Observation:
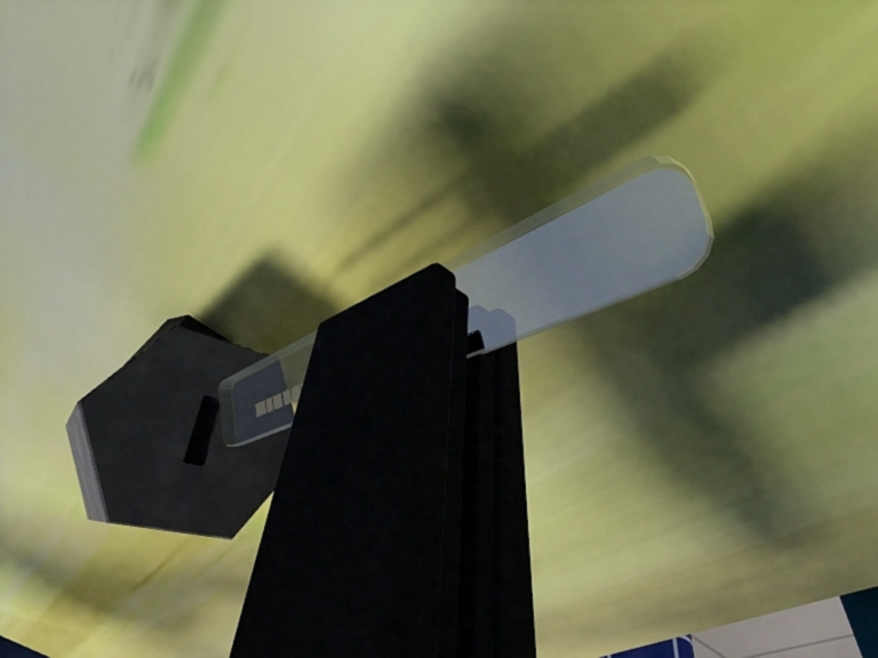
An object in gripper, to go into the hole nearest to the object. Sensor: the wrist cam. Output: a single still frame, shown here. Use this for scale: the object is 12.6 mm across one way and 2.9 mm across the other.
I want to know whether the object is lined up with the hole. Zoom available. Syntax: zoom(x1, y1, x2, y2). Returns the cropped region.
zoom(170, 320, 370, 520)
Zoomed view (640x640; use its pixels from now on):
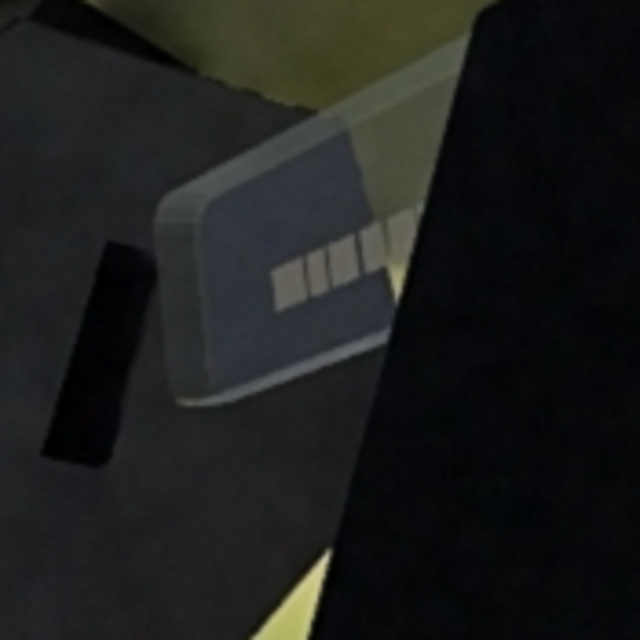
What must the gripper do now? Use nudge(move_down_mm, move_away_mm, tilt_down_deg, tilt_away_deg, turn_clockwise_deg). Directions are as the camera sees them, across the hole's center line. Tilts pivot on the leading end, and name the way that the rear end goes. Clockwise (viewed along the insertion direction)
nudge(0.8, -2.8, 0, -14, 19)
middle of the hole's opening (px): (107, 353)
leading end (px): (182, 305)
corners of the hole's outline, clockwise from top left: (106, 239), (169, 256), (107, 470), (40, 456)
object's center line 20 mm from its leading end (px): (373, 218)
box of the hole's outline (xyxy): [40, 239, 169, 470]
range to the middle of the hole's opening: 12.2 cm
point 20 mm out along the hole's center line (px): (201, 312)
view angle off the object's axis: 31°
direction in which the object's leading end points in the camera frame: [-0.73, 0.32, 0.60]
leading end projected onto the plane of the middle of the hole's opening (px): (144, 322)
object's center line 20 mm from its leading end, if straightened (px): (294, 253)
